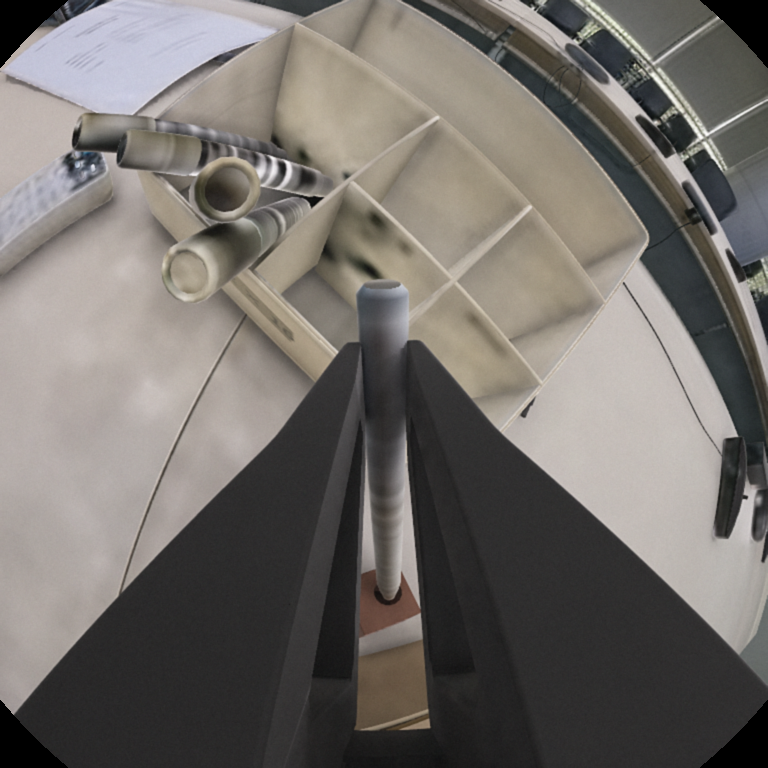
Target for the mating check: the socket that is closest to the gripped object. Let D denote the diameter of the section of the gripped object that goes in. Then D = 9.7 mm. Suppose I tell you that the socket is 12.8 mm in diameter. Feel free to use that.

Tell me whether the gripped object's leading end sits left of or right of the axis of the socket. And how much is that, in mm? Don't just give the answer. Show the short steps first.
Leading end at [388, 595], socket at [388, 592]
Gap along the axis ≈ 1.5 mm
Pushed straight in, it lands at [388, 595]
Its miss has a component of 0.3 px right
Scale that way ≈ 2.18 px/mm
Offset = 0.3 / 2.18 = 0.1 mm
So: Right, 0.1 mm

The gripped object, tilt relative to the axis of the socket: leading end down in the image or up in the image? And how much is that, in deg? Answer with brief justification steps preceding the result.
Leading end at [388, 595]
50 mm back along its center line: [387, 541]
If it were straight, that would be at [416, 567]
The difference has a component of 27.2 px up in the image
At about 2.79 px/mm, that's 27.2 / 2.79 = 9.7 mm
Its back end leans asin(9.7 / 50) = 11° that way, so its leading end points down in the image
So: Down, 11°

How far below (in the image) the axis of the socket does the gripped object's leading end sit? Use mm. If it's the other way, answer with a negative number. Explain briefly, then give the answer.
Leading end at [388, 595], socket at [388, 592]
Gap along the axis ≈ 1.5 mm
Pushed straight in, it lands at [388, 595]
Its miss has a component of 3.8 px down in the image
Scale that way ≈ 2.04 px/mm
Offset = 3.8 / 2.04 = 1.9 mm
So: 1.9

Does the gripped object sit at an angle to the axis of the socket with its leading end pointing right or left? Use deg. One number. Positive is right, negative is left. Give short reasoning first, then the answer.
Leading end at [388, 595]
50 mm back along its center line: [387, 541]
If it were straight, that would be at [416, 567]
The difference has a component of 27.1 px left
At about 2.98 px/mm, that's 27.1 / 2.98 = 9.1 mm
Its back end leans asin(9.1 / 50) = 10° that way, so its leading end points right
So: 10

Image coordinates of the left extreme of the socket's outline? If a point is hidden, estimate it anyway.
[373, 591]

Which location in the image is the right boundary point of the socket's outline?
[402, 592]

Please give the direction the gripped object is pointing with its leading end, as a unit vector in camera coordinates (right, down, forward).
[0.02, 0.84, 0.54]

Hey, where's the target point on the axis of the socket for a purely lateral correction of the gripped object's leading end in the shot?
[388, 591]
